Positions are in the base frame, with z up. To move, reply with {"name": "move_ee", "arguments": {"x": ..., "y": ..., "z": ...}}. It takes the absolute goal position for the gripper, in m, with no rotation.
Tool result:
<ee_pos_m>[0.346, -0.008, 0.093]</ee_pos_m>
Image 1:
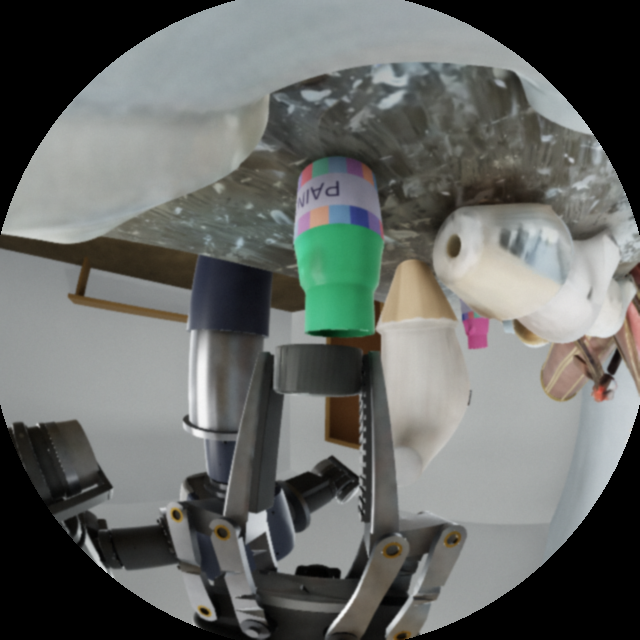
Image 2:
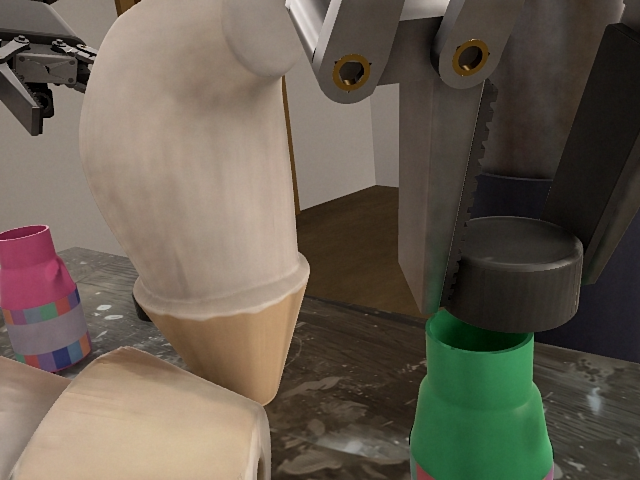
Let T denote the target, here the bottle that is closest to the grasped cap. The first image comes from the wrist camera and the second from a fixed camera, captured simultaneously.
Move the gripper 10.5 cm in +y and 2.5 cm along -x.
{"name": "move_ee", "arguments": {"x": 0.321, "y": 0.097, "z": 0.093}}
